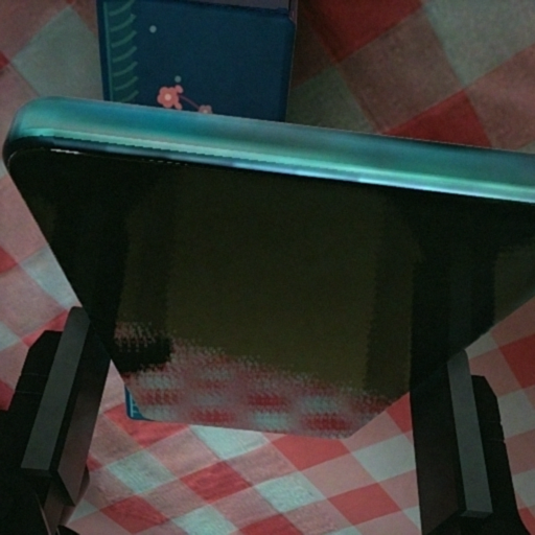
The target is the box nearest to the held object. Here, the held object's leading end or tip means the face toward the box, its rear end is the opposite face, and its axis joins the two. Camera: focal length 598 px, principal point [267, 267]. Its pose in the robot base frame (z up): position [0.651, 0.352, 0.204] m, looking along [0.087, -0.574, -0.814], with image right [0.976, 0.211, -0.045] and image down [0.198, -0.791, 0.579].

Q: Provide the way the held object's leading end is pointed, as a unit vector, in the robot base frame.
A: [-0.06, 0.48, -0.87]

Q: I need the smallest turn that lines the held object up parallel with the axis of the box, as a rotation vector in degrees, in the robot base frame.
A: [-29, -4, 0]

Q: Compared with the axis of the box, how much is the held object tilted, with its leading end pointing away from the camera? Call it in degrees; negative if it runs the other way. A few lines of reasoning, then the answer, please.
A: If it were straight, the held object would be seen about 42° from end-on
It's seen about 71° from end-on
Its rear end leans 71 - 42 = 29° further from the camera, so its leading end points nearer to the camera
Answer: -29

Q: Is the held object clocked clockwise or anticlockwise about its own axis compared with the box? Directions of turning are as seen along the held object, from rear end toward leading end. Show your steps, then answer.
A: Across its leading end, its midline runs from [106, 322] to [423, 355]
Matched to the box, that would run from [107, 324] to [425, 353]
So it's rolled about 2° clockwise
Answer: clockwise

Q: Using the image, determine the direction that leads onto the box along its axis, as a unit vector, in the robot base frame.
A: [0.00, 0.00, -1.00]

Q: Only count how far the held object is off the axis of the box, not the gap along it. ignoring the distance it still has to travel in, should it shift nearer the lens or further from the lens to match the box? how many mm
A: further from the lens, 20.3 mm

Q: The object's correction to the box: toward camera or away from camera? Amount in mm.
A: Away from camera, 20.3 mm.

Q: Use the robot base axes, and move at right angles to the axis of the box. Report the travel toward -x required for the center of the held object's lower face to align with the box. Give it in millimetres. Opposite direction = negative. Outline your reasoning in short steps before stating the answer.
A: Move to the right ≈ -23.7 mm, along [1.00, 0.04, 0.00]
Move further from the camera ≈ 20.3 mm, along [0.04, -1.00, 0.00]
x: -23.7 × 1.0 + 20.3 × 0.04 = -22.9 mm
Answer: 22.9

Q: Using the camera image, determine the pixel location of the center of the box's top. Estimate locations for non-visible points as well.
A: [191, 264]

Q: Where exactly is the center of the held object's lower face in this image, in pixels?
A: [266, 338]

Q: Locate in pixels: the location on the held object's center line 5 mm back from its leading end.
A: [265, 359]

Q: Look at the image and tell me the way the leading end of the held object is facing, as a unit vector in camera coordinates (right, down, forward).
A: [0.08, -0.90, 0.43]
